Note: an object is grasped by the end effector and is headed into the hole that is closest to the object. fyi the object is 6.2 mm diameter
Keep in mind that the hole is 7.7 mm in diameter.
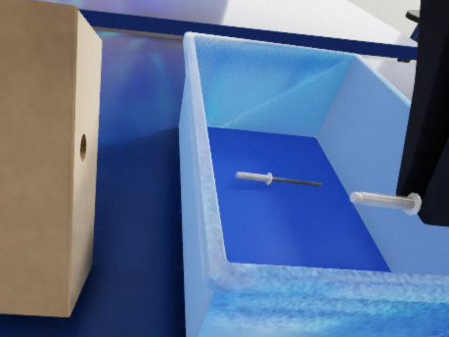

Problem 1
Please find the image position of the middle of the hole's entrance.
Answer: (83, 148)
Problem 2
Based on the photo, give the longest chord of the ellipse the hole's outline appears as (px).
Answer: 28 px
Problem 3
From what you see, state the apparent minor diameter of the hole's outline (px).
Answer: 6 px
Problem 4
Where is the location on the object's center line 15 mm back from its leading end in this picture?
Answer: (403, 202)
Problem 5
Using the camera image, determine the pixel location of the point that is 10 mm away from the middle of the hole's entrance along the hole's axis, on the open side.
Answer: (120, 151)
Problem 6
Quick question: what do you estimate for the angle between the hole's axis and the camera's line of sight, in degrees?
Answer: 78°
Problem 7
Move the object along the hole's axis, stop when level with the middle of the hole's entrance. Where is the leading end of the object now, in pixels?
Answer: (74, 170)
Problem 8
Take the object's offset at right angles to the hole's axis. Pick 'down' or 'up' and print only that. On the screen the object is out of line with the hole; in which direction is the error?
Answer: down
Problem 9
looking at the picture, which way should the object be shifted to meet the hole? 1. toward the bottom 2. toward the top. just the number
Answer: 2
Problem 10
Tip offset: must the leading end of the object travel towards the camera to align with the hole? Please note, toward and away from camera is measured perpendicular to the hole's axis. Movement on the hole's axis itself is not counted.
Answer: No
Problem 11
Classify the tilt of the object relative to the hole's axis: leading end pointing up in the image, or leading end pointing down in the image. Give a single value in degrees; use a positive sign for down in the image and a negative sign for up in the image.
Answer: -1
